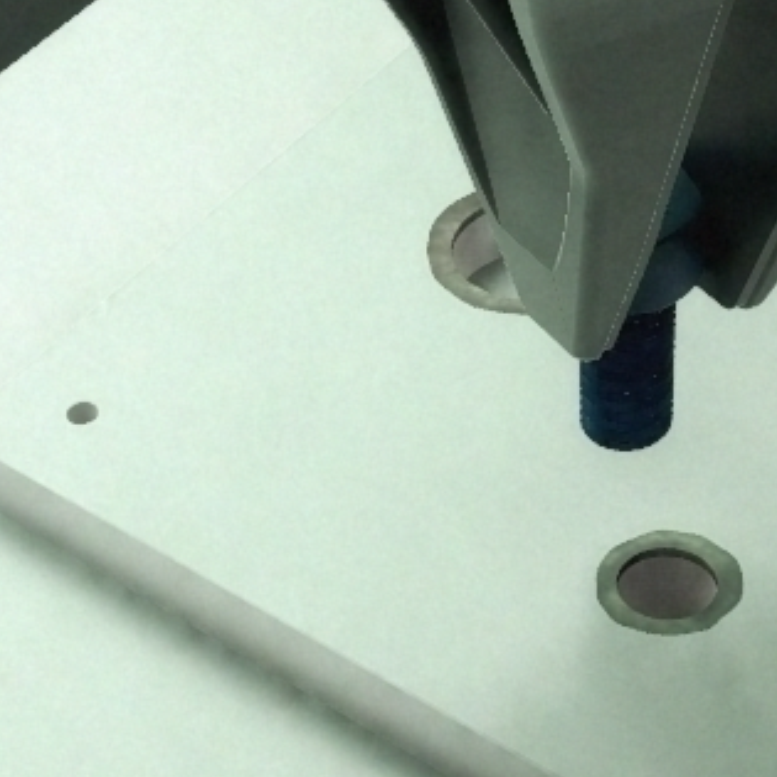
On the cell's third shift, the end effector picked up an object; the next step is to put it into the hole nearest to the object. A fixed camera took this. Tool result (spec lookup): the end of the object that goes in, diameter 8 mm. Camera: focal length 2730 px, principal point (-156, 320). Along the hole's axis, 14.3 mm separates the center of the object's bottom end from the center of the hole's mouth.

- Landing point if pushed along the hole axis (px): (629, 528)

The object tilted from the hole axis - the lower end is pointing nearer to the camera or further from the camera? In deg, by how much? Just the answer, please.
4 degrees further

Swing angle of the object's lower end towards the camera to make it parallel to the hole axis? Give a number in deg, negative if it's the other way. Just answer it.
4
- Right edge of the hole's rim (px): (717, 584)
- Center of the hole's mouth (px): (666, 583)
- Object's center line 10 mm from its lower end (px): (626, 345)

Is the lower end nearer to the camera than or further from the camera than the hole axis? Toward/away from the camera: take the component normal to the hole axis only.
Further
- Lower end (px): (626, 420)

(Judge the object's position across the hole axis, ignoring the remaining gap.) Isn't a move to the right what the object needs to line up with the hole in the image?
Yes

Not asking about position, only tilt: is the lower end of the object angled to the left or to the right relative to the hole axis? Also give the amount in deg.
1 degree left
